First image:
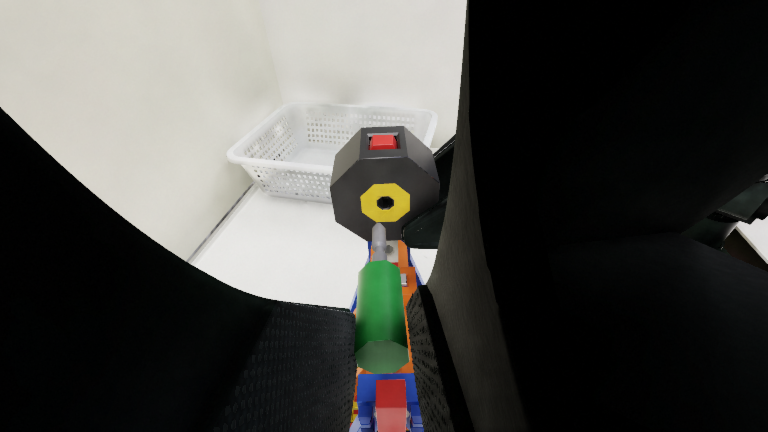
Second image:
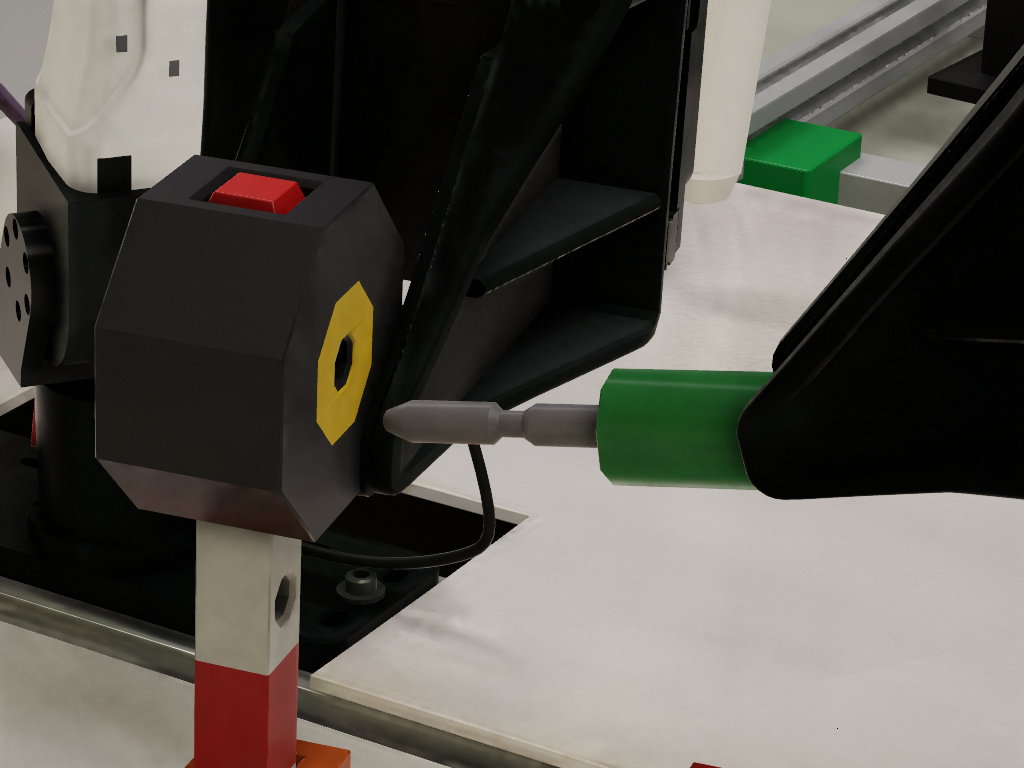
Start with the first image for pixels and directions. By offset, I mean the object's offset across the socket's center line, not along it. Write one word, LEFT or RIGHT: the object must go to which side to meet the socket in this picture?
RIGHT
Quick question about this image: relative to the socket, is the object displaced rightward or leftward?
It's displaced leftward.
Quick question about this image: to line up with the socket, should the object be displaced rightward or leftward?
It should be displaced rightward.
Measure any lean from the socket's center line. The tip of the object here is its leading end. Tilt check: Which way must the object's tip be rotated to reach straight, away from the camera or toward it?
The tip must be rotated 9° toward the camera.
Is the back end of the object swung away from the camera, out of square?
No
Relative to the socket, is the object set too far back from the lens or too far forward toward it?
Too far back from the lens, 6.2 mm.
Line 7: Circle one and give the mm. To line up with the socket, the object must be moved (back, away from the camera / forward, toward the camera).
Forward, toward the camera, 6.2 mm
